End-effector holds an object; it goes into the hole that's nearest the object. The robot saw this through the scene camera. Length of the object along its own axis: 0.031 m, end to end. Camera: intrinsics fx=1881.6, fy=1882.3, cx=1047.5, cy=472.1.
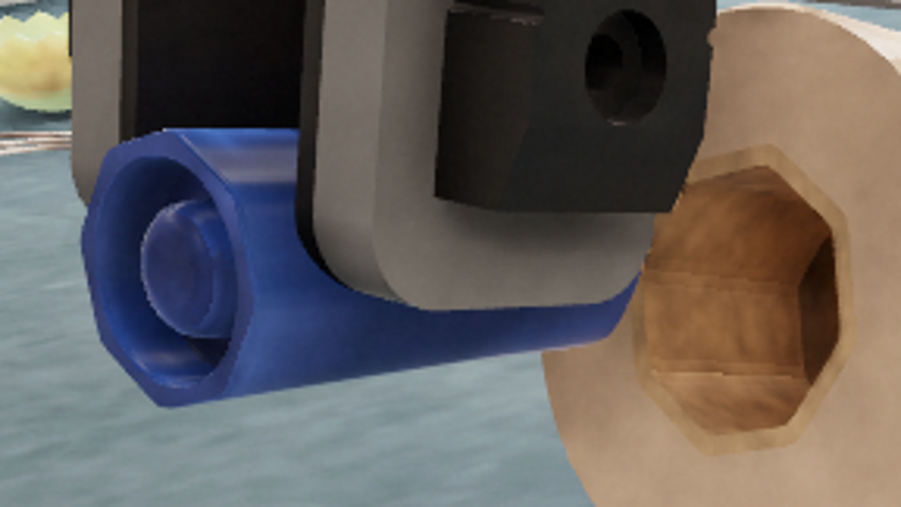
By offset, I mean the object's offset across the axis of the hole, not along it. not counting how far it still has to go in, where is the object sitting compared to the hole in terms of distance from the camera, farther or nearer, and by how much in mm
farther, 2.9 mm
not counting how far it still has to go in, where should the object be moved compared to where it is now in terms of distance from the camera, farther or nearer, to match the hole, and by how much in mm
nearer, 2.9 mm
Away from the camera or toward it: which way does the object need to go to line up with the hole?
toward
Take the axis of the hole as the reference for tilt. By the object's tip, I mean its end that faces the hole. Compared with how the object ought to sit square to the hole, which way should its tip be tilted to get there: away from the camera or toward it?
Toward it
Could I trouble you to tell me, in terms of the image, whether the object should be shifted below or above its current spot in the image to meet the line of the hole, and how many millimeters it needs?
Below, 3.0 mm
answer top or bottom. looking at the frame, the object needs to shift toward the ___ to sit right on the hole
bottom
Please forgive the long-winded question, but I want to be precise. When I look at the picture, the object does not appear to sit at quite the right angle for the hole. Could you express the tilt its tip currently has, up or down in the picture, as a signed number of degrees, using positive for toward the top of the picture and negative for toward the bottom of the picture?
+8°
